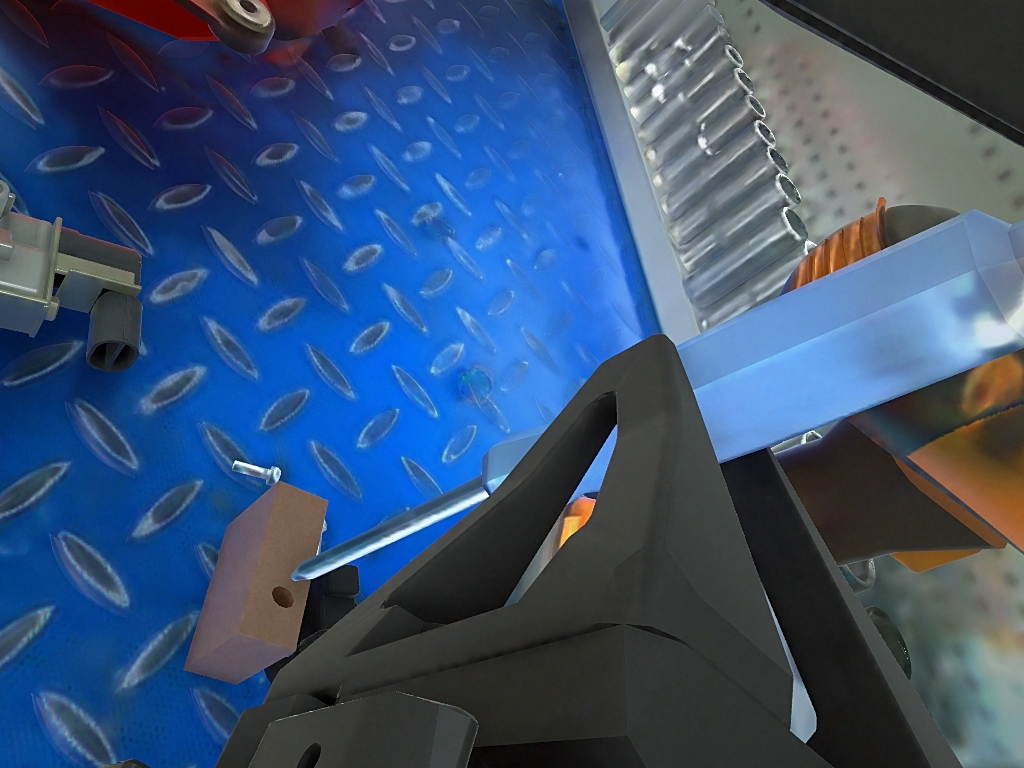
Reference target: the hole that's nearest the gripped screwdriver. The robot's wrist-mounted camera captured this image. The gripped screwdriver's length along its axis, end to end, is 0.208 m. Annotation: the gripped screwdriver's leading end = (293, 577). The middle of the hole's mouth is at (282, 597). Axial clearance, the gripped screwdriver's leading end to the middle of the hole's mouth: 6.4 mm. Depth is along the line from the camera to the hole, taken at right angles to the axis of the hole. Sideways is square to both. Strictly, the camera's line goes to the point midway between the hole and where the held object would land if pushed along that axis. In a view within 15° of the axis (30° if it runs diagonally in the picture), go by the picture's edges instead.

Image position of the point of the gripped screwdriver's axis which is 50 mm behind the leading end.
(392, 535)
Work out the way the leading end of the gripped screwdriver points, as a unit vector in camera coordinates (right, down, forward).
[-0.66, 0.36, 0.66]
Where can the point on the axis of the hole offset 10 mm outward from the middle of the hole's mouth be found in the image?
(298, 586)
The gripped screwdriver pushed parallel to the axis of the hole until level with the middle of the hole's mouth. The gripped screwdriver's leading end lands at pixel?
(283, 584)
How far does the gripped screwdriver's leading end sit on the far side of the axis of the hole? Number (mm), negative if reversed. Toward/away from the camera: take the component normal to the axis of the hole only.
2.5
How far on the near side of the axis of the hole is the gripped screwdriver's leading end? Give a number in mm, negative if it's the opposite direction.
-2.5
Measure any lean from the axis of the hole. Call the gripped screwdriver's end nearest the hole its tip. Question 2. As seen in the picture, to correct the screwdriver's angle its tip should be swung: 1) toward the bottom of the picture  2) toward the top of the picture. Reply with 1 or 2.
1
